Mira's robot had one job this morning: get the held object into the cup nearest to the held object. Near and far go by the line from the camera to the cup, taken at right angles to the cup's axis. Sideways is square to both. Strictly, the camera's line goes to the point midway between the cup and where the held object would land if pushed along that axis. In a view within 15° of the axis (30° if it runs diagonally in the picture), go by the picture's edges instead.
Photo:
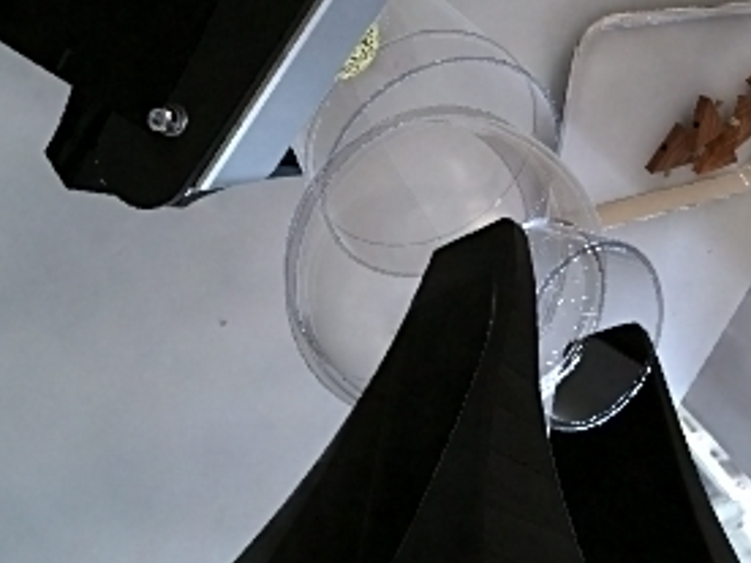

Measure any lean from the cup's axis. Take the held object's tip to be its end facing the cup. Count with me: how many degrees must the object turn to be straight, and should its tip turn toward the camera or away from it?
18 degrees, toward the camera.

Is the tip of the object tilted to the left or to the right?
The tip is tilted to the left.

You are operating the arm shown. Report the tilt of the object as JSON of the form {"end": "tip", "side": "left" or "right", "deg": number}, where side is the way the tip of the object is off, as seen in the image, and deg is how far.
{"end": "tip", "side": "left", "deg": 18}

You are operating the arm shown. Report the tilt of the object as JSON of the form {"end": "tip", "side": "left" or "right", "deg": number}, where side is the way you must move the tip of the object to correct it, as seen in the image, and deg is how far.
{"end": "tip", "side": "right", "deg": 18}

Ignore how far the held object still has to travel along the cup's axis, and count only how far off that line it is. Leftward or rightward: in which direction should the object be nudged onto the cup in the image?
Rightward

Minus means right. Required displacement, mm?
-20.9 mm
